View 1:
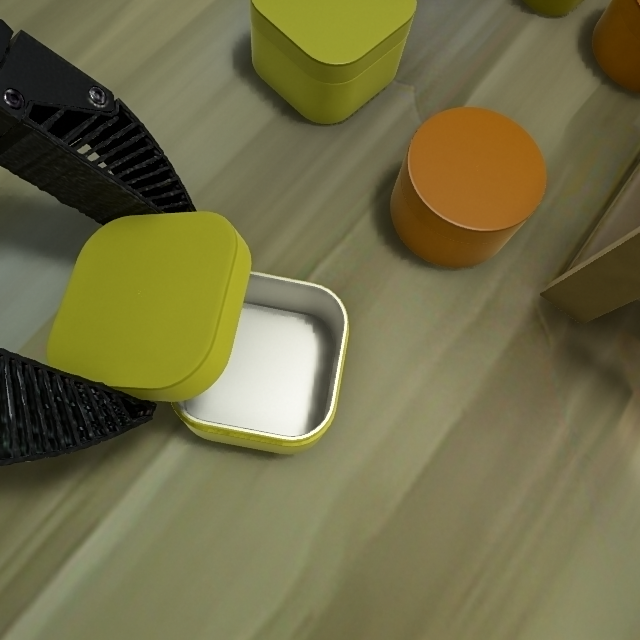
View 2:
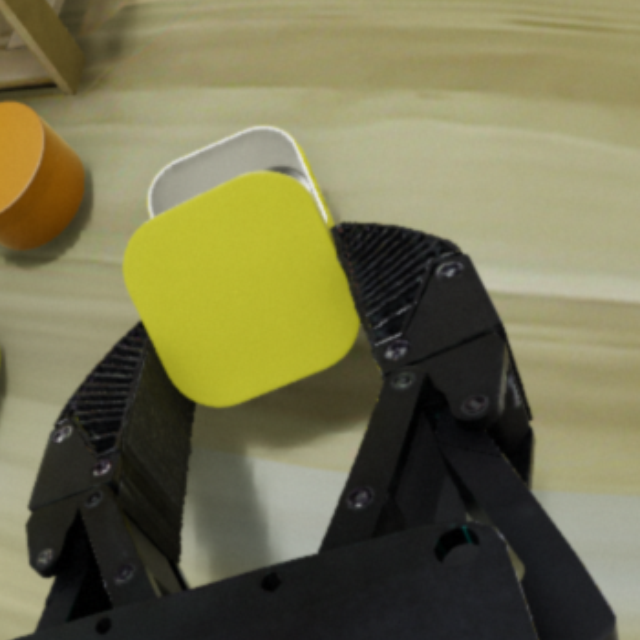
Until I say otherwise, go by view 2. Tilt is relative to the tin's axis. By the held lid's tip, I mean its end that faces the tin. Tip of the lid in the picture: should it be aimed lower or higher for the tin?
lower

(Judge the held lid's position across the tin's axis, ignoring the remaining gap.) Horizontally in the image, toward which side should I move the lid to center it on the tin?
The left.

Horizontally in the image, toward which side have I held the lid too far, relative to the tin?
The right.

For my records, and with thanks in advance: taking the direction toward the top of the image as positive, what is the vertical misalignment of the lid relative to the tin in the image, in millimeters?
-30.2 mm

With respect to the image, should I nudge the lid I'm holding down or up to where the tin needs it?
up

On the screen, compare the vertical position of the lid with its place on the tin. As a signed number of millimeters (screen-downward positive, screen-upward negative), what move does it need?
-30.2 mm

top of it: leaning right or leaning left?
right
